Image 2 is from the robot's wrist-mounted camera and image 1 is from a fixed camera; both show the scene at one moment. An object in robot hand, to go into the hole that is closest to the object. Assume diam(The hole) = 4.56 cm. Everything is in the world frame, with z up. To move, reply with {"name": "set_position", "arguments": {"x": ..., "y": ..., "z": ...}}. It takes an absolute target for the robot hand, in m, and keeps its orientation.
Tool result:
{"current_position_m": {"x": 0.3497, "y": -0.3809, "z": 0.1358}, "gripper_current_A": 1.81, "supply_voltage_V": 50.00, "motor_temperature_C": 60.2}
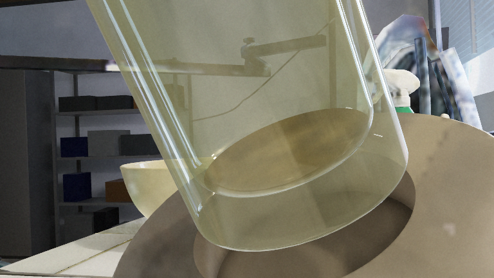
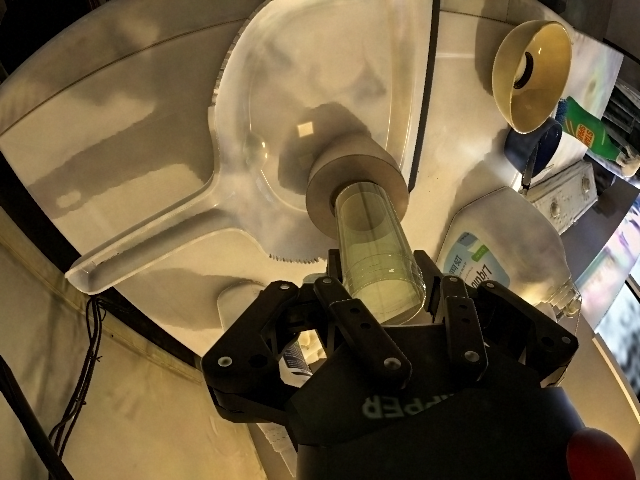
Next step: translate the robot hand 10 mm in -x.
{"name": "set_position", "arguments": {"x": 0.3397, "y": -0.3809, "z": 0.1358}}
